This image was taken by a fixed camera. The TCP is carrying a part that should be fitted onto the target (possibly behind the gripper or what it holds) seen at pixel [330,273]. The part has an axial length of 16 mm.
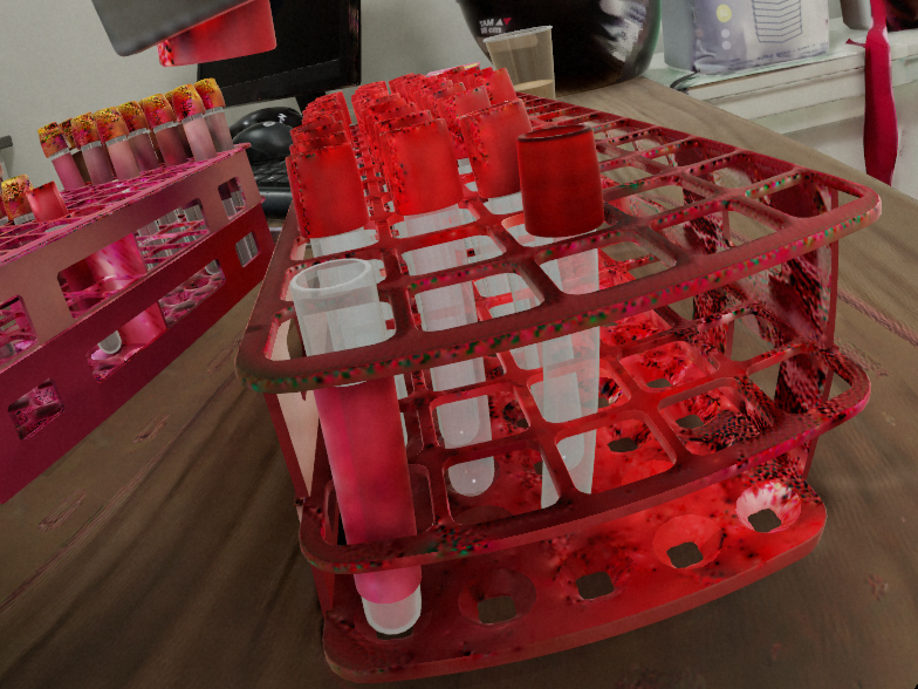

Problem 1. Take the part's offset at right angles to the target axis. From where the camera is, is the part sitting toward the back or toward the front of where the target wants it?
front
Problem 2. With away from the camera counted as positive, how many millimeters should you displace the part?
1.9 mm
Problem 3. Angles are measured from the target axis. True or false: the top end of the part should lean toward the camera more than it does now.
False
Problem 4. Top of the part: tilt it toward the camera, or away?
Away
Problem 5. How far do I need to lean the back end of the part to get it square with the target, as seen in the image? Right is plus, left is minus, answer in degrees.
-6°
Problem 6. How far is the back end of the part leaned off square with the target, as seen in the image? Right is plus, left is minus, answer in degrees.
6°
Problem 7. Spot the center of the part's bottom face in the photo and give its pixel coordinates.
(218, 56)
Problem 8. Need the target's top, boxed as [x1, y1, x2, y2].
[288, 257, 372, 291]
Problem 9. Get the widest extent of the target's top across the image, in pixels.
86 px
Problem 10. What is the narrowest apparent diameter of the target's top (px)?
29 px
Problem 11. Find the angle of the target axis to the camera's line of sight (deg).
70°
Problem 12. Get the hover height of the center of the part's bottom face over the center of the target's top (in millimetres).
30.9 mm
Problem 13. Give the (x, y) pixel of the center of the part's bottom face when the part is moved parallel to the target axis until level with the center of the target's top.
(279, 291)
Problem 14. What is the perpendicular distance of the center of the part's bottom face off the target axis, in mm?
7.4 mm
